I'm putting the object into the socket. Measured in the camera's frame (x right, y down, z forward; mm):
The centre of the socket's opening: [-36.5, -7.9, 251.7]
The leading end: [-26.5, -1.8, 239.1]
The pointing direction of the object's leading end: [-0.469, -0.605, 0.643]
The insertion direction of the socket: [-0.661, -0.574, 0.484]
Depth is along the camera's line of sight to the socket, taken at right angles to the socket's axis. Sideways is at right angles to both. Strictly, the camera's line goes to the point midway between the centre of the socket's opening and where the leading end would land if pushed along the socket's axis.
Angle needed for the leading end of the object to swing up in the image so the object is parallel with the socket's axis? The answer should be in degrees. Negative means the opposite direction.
-10
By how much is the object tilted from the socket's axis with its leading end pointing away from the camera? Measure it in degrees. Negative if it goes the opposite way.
11
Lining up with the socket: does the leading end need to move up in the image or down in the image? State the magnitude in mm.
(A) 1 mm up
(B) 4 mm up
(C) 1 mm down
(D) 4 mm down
C
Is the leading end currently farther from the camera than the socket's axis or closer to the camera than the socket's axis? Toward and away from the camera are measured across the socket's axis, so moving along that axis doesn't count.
closer
